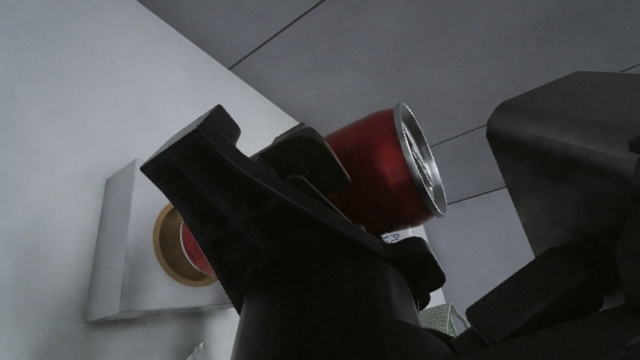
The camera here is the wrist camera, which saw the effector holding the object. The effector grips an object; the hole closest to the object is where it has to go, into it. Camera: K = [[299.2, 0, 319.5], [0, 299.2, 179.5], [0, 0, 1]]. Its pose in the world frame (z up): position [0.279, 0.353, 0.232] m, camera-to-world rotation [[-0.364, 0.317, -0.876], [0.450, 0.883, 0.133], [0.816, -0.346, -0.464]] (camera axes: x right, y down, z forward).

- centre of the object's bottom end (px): (212, 237)
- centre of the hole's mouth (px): (198, 239)
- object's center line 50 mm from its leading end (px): (267, 217)
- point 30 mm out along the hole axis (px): (225, 228)
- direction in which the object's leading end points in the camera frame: [-0.82, 0.33, 0.46]
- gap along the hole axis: 2.22 cm
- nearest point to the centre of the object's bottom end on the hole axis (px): (218, 231)

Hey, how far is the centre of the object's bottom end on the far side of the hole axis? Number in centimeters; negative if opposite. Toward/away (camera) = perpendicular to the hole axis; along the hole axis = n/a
-0.62

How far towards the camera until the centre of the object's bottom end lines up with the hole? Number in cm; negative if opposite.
-0.62

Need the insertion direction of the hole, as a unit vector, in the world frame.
[0.00, 0.00, -1.00]

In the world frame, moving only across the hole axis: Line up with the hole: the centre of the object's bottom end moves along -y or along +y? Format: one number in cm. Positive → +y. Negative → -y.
-0.12

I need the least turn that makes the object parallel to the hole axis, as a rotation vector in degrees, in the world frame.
[1, 0, 0]
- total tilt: 0.7 degrees
